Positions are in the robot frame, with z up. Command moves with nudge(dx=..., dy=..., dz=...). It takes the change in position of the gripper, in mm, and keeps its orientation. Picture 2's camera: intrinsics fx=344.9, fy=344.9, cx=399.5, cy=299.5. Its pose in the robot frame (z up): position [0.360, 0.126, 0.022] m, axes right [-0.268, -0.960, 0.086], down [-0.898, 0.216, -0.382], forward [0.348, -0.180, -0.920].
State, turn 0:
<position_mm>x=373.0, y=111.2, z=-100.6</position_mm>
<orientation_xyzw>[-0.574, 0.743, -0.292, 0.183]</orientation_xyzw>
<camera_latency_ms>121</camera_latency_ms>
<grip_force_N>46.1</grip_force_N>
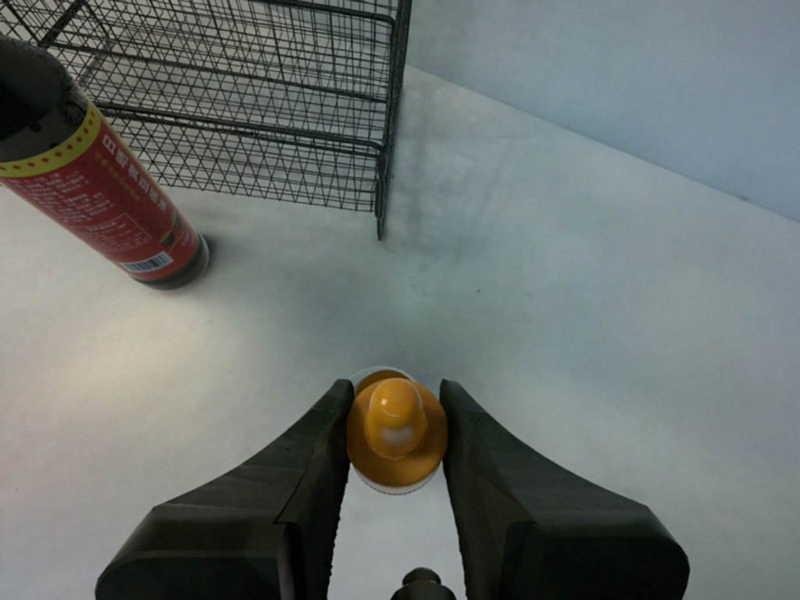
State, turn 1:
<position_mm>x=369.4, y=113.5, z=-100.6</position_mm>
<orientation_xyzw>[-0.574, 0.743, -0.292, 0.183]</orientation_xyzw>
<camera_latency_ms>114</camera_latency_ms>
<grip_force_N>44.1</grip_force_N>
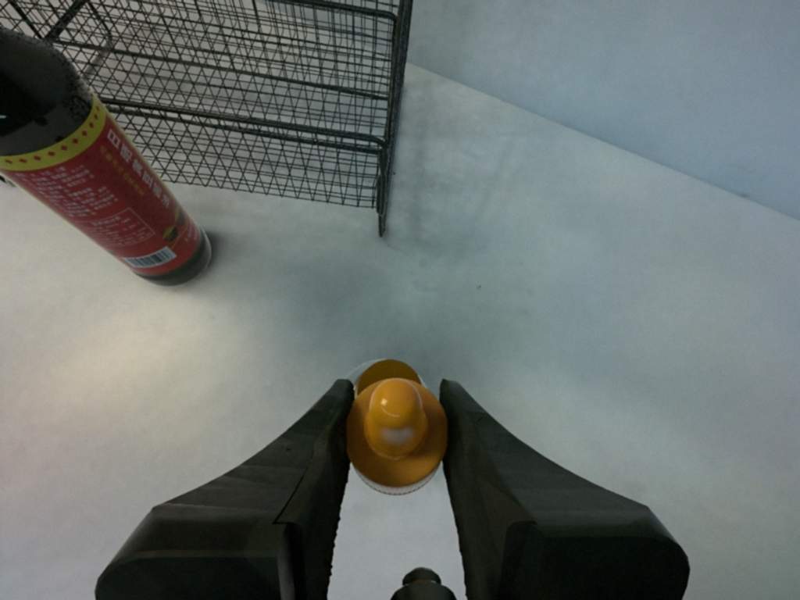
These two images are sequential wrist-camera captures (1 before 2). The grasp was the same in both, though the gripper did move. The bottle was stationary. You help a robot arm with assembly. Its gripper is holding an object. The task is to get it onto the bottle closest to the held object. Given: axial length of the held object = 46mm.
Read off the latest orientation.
[-0.574, 0.743, -0.292, 0.183]
